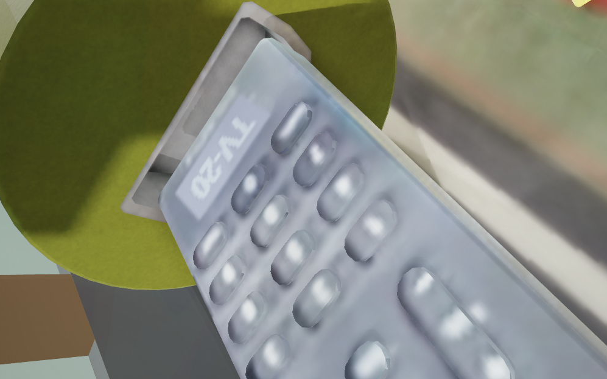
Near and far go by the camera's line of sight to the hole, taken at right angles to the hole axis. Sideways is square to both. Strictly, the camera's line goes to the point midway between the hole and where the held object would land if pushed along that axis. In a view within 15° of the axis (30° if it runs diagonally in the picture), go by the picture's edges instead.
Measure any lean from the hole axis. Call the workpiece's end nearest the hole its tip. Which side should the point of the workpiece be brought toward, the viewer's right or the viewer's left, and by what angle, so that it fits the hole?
The viewer's left, 4°

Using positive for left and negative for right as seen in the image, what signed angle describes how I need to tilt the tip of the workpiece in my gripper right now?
4°

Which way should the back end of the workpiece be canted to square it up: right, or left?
It should be canted right.

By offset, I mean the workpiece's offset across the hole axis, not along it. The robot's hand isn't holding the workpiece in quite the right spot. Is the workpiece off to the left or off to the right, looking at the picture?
It's off to the right.

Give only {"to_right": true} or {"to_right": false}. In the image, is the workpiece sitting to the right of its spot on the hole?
{"to_right": true}

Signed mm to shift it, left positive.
1.9 mm

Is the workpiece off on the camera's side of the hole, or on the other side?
the camera's side

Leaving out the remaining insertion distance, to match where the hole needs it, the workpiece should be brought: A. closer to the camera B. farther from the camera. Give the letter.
B

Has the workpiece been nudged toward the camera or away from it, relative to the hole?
Toward it
